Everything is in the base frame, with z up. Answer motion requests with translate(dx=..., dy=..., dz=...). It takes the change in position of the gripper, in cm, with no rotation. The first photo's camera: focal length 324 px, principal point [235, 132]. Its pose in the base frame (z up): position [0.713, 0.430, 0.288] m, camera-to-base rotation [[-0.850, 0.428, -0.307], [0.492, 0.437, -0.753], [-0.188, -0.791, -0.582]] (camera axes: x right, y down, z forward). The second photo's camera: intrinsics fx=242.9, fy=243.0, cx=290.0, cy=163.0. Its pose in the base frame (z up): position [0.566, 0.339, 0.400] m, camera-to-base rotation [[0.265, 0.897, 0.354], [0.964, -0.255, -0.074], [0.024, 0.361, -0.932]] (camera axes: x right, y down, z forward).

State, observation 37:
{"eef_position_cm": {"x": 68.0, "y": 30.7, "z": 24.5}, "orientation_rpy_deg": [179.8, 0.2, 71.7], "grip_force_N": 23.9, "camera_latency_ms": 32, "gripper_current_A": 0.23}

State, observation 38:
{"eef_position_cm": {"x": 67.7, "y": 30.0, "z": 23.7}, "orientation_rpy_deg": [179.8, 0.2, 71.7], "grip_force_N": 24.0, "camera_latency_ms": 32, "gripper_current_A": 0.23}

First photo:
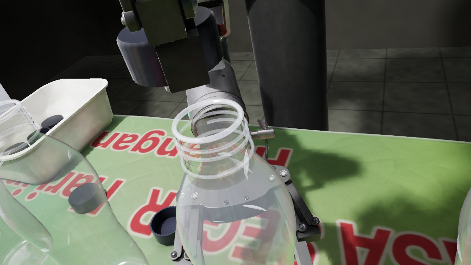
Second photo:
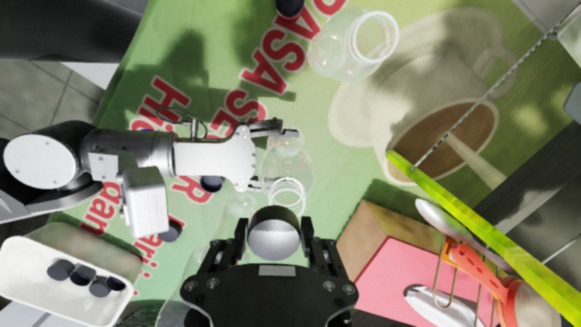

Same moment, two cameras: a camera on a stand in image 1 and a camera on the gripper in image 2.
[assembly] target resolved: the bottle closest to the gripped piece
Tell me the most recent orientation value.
[179.8, 0.2, 71.7]
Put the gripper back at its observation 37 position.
translate(dx=0.3, dy=0.7, dz=0.8)
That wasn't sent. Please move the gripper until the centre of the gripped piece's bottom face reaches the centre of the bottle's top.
translate(dx=-0.2, dy=1.1, dz=-2.4)
